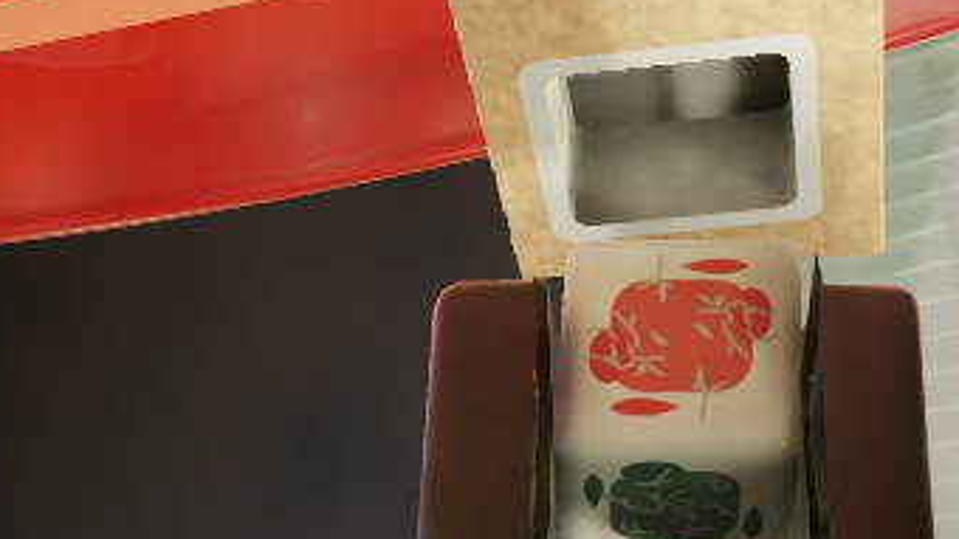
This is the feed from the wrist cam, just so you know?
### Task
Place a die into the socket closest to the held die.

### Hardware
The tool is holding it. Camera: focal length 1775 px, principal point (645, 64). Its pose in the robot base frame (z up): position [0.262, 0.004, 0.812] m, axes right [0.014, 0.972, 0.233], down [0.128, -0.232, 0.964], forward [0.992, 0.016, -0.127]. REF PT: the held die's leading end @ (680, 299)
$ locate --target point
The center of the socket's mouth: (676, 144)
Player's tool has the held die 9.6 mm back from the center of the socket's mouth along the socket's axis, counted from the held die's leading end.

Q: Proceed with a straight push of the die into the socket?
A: No. Twist the die 7° counterclockwise, as seen from its rear end. Move the die 5.6 mm towards the camera. Then slide it straight in.
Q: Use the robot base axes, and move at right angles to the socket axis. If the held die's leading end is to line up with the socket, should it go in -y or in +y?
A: +y
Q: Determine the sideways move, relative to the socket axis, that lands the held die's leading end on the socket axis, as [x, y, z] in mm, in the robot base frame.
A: [-4.6, 0.7, -3.2]
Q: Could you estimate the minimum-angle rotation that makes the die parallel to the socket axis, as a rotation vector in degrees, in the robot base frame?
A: [-1, -1, -1]
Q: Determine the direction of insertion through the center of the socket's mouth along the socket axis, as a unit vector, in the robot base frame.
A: [0.57, 0.17, -0.80]
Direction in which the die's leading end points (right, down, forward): [0.01, -0.75, 0.66]
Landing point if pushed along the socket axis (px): (677, 193)
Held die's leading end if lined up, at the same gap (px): (679, 252)
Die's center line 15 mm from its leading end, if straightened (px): (685, 490)
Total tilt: 2°
